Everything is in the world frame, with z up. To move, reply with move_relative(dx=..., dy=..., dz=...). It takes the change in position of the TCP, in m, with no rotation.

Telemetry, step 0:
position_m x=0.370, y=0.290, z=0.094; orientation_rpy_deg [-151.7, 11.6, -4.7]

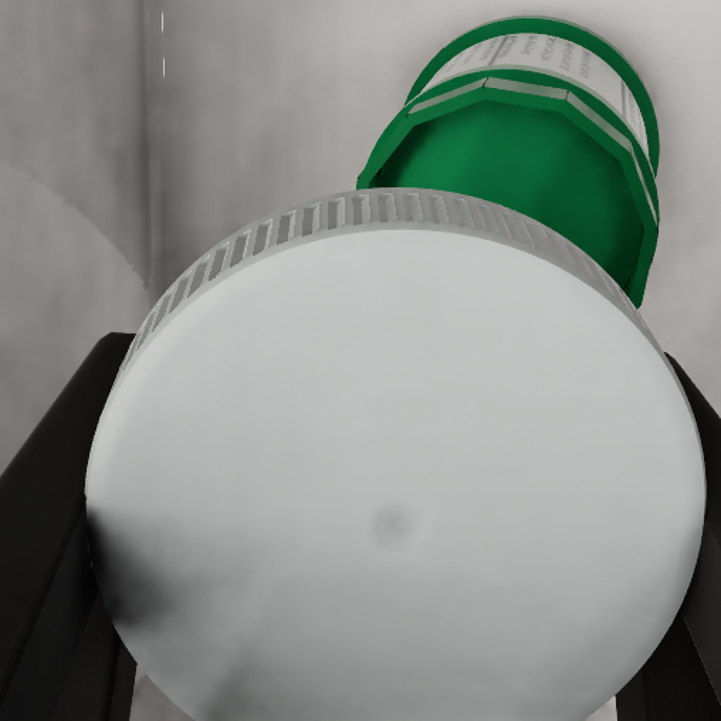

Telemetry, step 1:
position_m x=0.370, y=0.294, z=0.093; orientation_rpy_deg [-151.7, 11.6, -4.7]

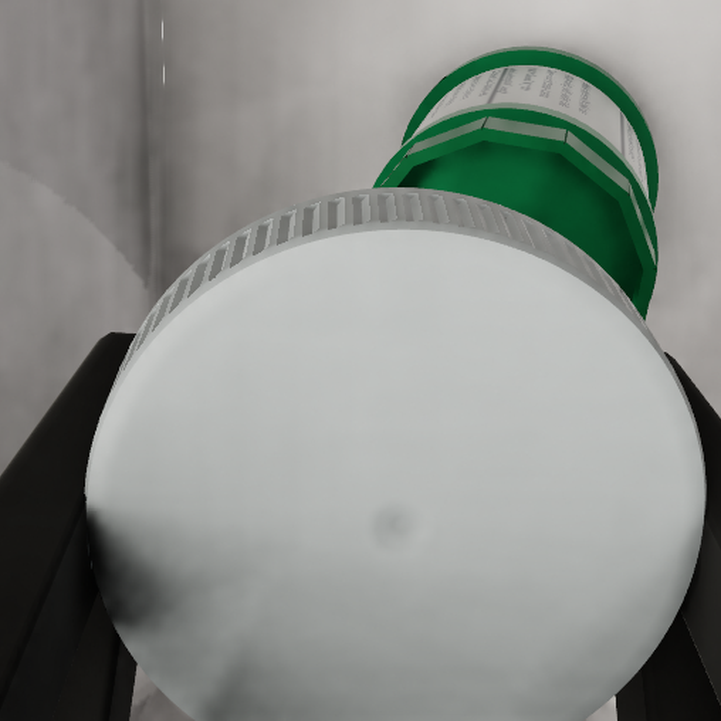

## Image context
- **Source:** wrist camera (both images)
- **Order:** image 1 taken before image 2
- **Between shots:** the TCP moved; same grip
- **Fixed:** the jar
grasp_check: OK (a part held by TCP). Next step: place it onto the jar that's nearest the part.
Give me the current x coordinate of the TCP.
0.370 m

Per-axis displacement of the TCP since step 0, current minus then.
x=0.000, y=0.004, z=-0.001

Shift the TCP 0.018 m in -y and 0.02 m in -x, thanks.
move_relative(dx=-0.020, dy=-0.018, dz=0.000)
